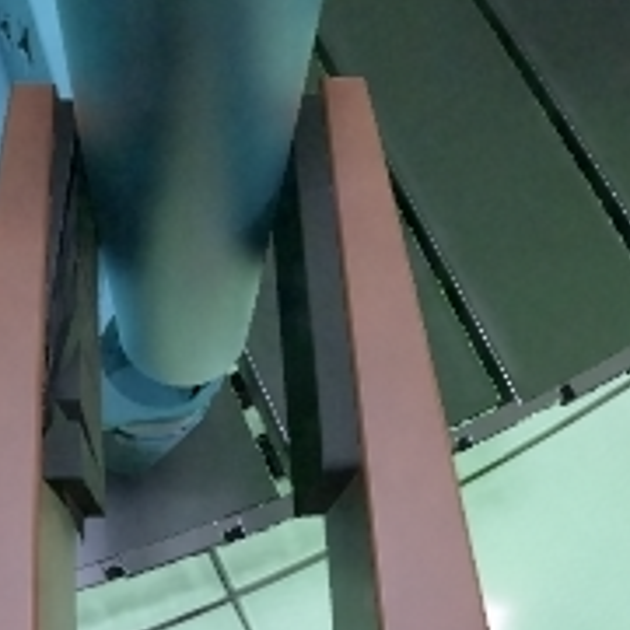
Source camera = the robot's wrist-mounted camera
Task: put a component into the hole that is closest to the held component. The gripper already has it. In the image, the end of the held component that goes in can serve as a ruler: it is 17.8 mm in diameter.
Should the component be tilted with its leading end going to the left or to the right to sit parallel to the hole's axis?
left
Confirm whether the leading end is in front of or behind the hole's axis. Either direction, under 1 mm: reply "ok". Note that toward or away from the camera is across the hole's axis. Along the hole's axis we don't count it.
in front
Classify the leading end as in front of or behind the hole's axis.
in front
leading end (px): x=183, y=329
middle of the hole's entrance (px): x=158, y=351
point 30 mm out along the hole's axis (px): x=181, y=287
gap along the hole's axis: 29 mm
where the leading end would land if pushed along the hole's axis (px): x=160, y=384
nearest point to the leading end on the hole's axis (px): x=180, y=290
